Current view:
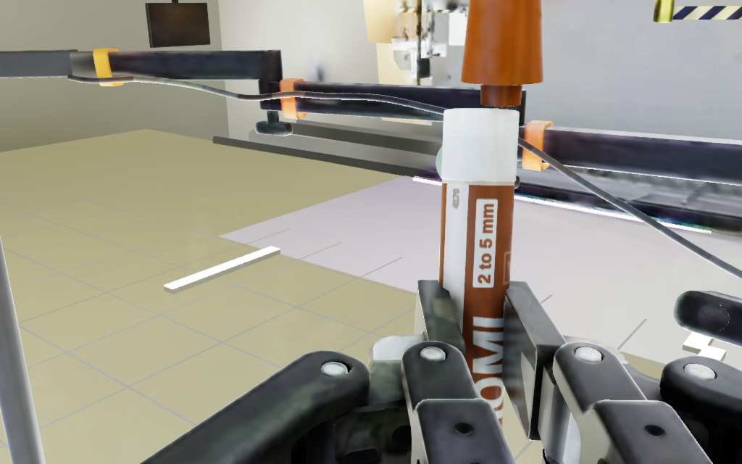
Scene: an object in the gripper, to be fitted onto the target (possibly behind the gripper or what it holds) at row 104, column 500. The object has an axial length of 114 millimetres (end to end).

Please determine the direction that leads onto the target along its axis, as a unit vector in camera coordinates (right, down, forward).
[-0.02, -0.95, -0.31]
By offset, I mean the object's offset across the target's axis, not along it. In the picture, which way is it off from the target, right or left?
left
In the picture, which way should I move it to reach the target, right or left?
right
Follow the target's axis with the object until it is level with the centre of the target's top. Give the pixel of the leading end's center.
(481, 102)
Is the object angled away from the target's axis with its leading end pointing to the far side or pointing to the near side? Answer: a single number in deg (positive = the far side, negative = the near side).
12
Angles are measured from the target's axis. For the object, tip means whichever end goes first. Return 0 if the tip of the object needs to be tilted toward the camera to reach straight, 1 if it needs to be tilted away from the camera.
0
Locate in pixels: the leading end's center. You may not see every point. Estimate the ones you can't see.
(481, 110)
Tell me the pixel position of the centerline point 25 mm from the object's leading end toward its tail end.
(476, 215)
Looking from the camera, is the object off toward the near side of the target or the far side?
Far side
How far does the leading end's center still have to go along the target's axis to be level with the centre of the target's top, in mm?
2.1 mm
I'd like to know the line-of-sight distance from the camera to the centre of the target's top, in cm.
16.3 cm
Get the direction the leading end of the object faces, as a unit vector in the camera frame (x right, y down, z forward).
[0.03, -0.99, -0.11]
